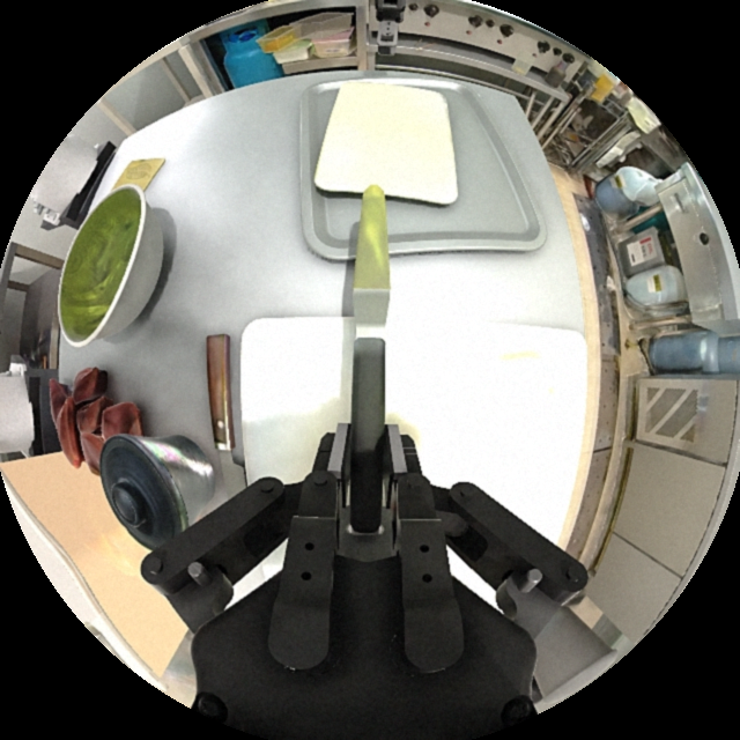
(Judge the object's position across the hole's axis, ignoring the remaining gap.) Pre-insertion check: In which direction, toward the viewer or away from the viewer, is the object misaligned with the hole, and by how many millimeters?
Toward the viewer, 4.2 mm
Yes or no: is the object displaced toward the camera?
Yes
